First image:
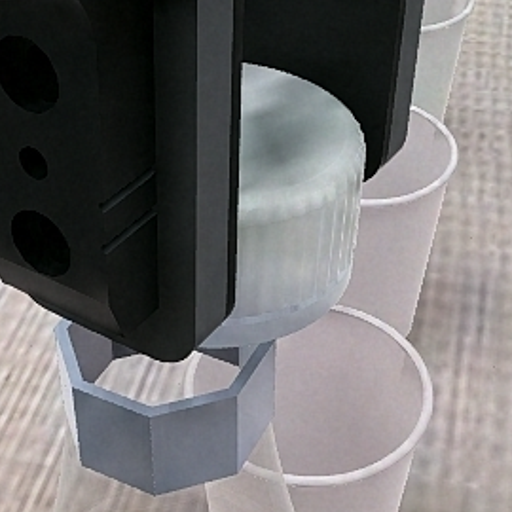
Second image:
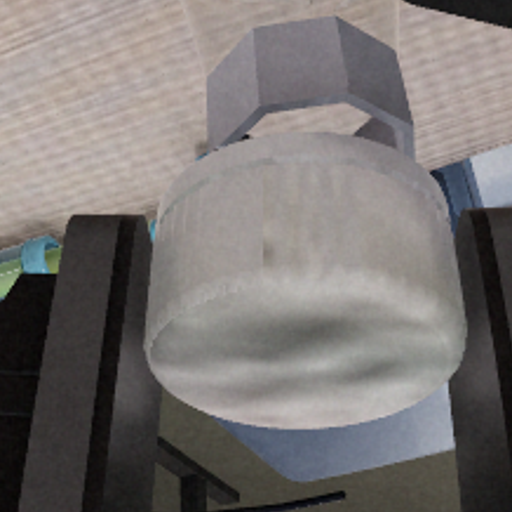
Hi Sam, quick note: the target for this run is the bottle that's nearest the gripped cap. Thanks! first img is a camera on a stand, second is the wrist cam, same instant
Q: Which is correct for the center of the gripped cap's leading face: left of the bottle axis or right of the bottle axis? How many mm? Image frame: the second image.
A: left, 2.3 mm
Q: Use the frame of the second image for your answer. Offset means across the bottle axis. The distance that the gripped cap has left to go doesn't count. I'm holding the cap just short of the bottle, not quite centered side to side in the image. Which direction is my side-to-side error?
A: Leftward.
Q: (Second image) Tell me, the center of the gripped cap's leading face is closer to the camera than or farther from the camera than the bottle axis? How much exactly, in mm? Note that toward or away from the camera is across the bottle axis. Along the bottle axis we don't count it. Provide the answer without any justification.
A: closer, 5.3 mm
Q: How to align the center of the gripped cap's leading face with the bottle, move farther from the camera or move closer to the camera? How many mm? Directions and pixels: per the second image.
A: farther, 5.3 mm
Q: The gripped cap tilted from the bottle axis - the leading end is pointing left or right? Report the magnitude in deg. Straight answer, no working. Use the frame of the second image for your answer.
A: right, 4 degrees
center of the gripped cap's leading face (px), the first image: (210, 255)
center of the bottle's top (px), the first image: (163, 332)
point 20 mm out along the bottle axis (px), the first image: (156, 197)
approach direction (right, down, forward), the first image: [0.00, 0.80, 0.59]
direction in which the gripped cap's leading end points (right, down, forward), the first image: [-0.04, 0.84, 0.55]
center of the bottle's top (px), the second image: (315, 170)
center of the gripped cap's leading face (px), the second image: (302, 229)
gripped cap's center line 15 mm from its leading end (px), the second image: (305, 353)
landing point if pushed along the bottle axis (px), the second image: (292, 143)
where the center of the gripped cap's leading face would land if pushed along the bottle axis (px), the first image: (212, 335)
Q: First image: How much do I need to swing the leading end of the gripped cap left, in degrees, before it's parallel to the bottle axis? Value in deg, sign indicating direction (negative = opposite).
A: -2
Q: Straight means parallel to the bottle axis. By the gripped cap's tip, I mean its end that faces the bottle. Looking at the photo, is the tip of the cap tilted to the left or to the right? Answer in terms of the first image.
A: To the left.
